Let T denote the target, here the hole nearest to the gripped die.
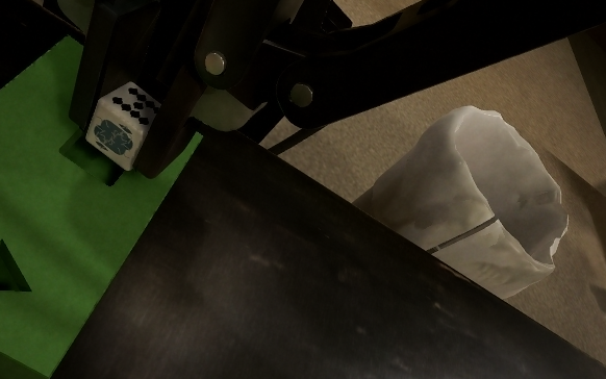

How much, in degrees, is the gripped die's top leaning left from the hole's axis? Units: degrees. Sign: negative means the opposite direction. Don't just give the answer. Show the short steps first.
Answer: Bottom at (121, 145)
10 mm back along its center line: (131, 121)
If it were straight, that would be at (132, 125)
The difference has a component of 2.6 px left
At about 3.69 px/mm, that's 2.6 / 3.69 = 0.7 mm
Its top leans asin(0.7 / 10) = 4° that way, so its bottom points right
Answer: +4
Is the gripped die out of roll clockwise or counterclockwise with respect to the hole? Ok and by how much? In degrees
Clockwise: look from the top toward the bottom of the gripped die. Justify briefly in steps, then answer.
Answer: Across its bottom, its midline runs from (99, 129) to (142, 161)
Matched to the hole, that would run from (97, 130) to (144, 160)
So it's rolled about 9° clockwise
Answer: 9° clockwise
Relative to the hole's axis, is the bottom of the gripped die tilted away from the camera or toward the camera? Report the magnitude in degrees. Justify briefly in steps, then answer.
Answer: Bottom at (121, 145)
10 mm back along its center line: (131, 121)
If it were straight, that would be at (132, 125)
The difference has a component of 3.7 px away from the camera
At about 2.58 px/mm, that's 3.7 / 2.58 = 1.4 mm
Its top leans asin(1.4 / 10) = 8° that way, so its bottom points toward the camera
Answer: 8° toward
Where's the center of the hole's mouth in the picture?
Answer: (100, 151)
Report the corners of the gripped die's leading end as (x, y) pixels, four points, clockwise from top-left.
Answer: (82, 140), (115, 118), (156, 150), (127, 174)
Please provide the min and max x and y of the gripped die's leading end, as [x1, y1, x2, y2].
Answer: [82, 118, 156, 174]
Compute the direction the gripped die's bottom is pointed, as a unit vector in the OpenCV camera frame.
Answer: [-0.47, 0.54, 0.70]
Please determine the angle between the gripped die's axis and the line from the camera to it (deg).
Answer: 48
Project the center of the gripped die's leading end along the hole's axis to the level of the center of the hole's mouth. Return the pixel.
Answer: (114, 158)
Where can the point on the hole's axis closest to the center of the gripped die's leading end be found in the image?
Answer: (106, 138)
